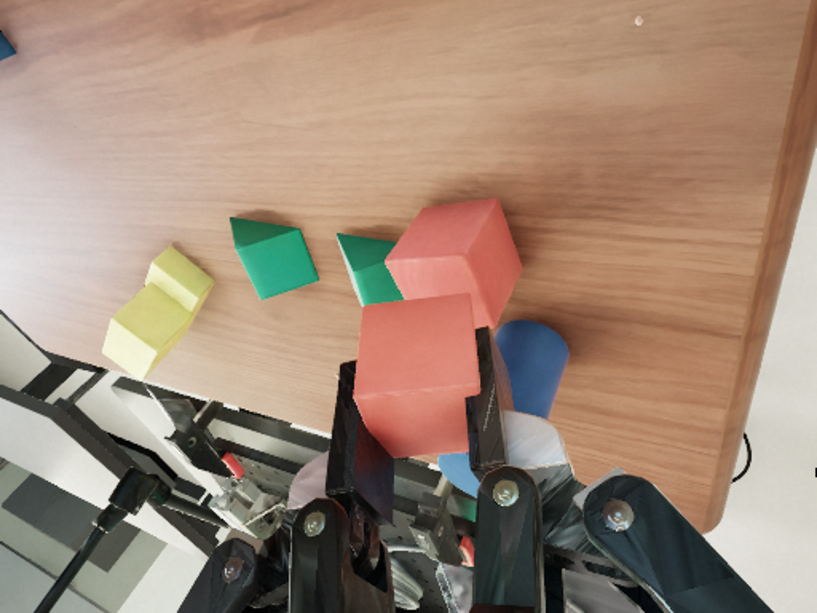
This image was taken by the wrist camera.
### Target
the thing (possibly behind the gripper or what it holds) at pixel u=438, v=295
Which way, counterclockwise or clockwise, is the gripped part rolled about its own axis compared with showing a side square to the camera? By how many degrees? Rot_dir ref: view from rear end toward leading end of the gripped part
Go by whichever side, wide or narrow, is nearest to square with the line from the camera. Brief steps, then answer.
Across its leading end, its midline runs from [373, 339] to [476, 328]
Square to the camera, that would run from [372, 335] to [476, 332]
So it's rolled about 7° counterclockwise
=> 7° counterclockwise

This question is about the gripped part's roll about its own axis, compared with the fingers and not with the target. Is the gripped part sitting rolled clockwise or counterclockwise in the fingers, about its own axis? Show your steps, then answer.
Across its leading end, its midline runs from [373, 339] to [476, 328]
Square in the fingers, that would run from [376, 346] to [473, 321]
So it's rolled about 12° clockwise
=> Clockwise

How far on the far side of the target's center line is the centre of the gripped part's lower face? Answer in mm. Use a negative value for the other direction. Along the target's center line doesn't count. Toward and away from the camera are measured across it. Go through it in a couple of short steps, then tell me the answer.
Leading end at [424, 334], target at [438, 295]
Gap along the axis ≈ 21.3 mm
Pushed straight on, it lands at [453, 283]
Its miss has a component of 17.1 px towards the camera
Scale that way ≈ 2.12 px/mm
Offset = 17.1 / 2.12 = 8.1 mm
=> -8.1

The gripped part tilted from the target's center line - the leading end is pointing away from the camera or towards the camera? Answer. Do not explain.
Away

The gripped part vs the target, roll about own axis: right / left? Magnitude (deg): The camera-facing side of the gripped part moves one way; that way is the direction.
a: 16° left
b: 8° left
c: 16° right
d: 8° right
c

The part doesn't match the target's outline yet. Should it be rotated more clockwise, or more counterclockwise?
It should be rotated more counterclockwise.

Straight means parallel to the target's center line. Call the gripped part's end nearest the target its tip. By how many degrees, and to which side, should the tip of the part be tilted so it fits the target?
23° to the right

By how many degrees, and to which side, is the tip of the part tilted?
23° to the left

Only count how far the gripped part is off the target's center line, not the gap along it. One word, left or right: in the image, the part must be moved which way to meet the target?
left

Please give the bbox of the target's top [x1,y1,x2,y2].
[381, 255, 496, 330]

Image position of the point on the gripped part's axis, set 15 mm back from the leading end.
[425, 378]

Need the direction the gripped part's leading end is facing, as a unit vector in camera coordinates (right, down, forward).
[0.00, -0.73, 0.69]

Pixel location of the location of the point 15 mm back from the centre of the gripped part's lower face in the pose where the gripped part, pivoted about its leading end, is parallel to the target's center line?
[400, 374]
